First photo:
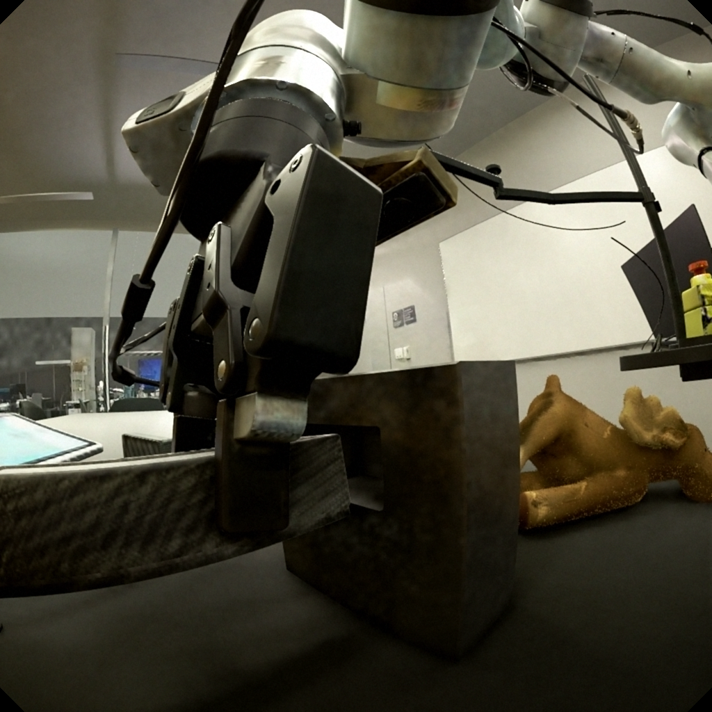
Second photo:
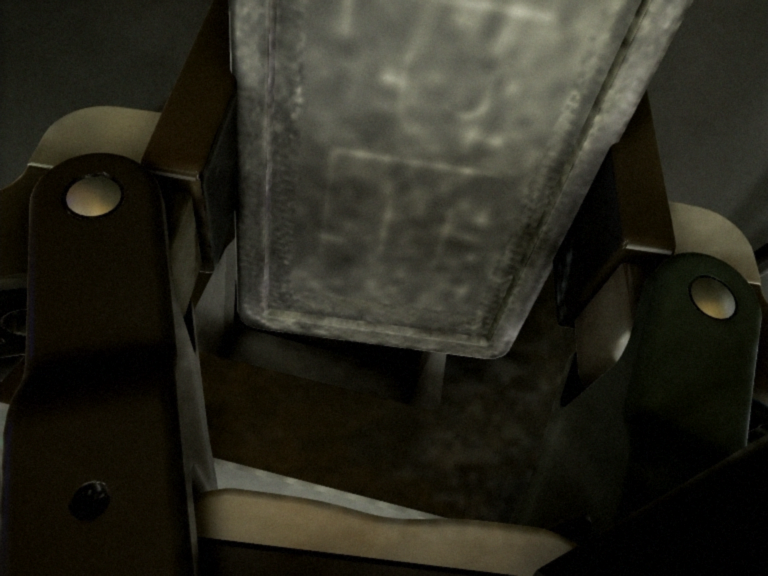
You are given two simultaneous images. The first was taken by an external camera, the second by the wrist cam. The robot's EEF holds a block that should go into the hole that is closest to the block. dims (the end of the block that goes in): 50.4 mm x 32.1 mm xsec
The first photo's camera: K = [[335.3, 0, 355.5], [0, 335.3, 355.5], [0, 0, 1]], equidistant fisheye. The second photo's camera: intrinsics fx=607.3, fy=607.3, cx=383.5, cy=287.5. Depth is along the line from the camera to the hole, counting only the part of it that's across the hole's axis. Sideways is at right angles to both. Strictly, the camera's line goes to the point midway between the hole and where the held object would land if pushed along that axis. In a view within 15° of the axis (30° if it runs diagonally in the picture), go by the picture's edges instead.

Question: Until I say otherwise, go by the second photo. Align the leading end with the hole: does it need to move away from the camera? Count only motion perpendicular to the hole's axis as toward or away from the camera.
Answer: no

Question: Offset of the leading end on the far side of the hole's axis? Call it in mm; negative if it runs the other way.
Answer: 3.4

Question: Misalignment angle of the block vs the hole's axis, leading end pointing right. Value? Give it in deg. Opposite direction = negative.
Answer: 3

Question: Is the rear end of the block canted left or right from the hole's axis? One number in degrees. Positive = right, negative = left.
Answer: -3

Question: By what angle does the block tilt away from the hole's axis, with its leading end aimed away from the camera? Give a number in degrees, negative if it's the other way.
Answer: 0

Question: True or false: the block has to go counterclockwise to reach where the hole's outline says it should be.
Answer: False.

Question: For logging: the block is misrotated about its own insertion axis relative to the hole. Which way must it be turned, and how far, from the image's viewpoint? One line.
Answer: clockwise 6 degrees
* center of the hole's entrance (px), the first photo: (337, 462)
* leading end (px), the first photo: (309, 471)
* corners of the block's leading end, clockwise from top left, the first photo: (274, 437), (342, 433), (355, 512), (284, 500)
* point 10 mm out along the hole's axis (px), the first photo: (318, 467)
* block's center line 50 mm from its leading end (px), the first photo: (197, 497)
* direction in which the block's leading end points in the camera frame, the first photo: [0.69, 0.01, 0.72]
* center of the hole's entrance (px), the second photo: (328, 315)
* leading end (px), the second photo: (378, 286)
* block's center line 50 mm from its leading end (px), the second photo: (431, 52)
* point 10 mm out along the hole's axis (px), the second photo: (336, 284)
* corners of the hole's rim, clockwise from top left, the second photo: (234, 230), (454, 291), (439, 415), (176, 345)
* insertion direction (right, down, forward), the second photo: [-0.21, 0.65, 0.73]
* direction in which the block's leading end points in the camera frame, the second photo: [-0.16, 0.66, 0.73]
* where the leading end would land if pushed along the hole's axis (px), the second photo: (369, 314)
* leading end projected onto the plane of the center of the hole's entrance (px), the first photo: (326, 467)
